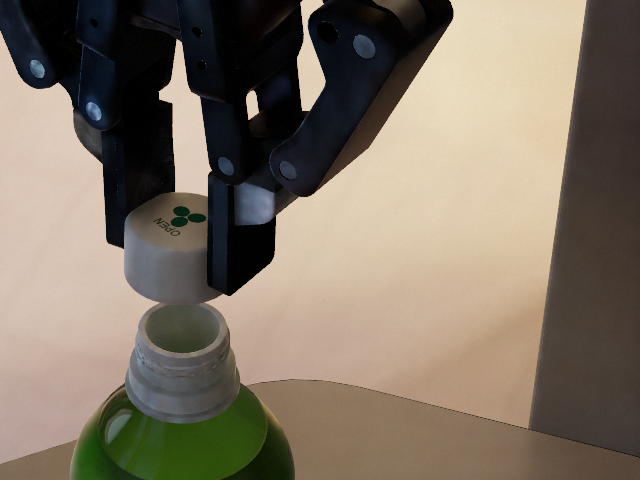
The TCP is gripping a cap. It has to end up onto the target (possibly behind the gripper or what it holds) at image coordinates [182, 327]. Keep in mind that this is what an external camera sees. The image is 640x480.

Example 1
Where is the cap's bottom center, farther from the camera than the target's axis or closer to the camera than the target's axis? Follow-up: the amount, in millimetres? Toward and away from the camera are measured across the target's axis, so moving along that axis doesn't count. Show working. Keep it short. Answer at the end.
Bottom at (180, 274), target at (182, 327)
Gap along the axis ≈ 27.2 mm
Pushed straight on, it lands at (180, 349)
Its miss has a component of 22.2 px closer to the camera
Scale that way ≈ 2.44 px/mm
Offset = 22.2 / 2.44 = 9.1 mm
Final answer: 9.1 mm closer
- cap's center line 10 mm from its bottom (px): (180, 243)
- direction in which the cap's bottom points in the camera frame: [-0.06, 0.82, 0.56]
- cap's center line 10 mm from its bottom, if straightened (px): (180, 245)
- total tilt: 6 degrees
